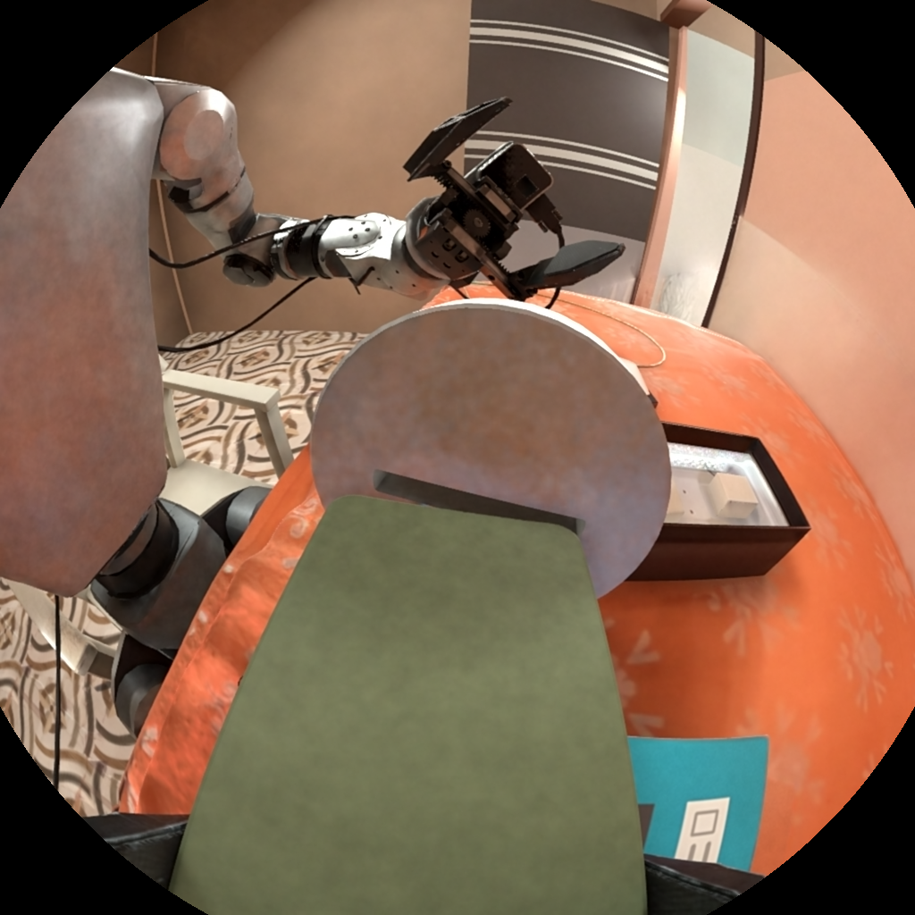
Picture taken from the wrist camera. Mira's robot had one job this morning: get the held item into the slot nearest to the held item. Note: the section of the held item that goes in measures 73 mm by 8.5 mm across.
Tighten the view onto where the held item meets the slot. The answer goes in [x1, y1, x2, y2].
[110, 340, 650, 880]
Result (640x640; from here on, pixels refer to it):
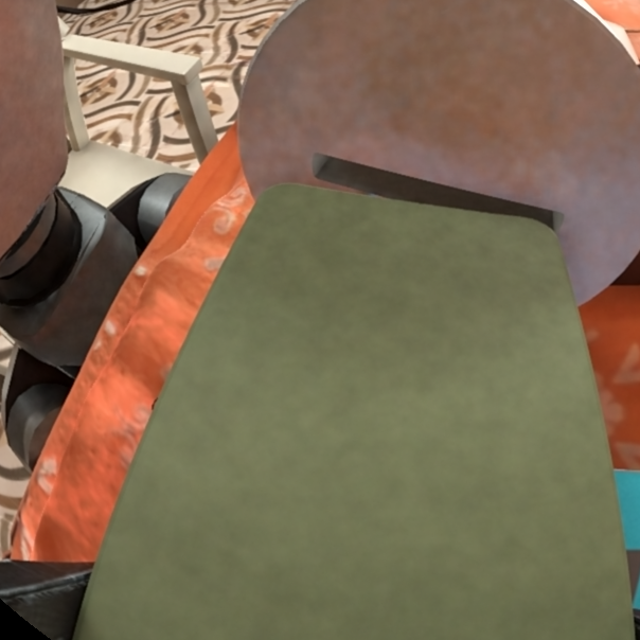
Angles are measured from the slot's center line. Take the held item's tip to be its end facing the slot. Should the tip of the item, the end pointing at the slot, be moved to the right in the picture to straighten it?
Yes
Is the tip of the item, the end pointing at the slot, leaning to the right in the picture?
No
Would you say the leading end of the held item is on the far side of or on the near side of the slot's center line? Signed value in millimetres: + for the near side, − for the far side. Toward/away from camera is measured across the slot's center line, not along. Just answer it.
4
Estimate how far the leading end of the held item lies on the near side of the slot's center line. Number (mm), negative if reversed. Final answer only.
4
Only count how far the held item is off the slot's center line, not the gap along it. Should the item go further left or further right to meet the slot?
right
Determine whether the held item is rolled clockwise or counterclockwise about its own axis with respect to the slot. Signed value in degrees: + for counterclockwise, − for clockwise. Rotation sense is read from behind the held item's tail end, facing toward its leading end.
-1
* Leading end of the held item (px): (410, 212)
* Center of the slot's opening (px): (434, 196)
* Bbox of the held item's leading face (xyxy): [280, 177, 542, 240]
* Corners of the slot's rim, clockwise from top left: (312, 151), (566, 213), (555, 238), (312, 177)
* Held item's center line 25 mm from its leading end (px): (402, 289)
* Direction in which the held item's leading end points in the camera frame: [0.06, -0.49, 0.87]
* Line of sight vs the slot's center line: 38°
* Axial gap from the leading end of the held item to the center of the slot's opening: 14 mm
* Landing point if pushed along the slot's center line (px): (423, 179)
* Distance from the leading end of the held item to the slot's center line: 6 mm
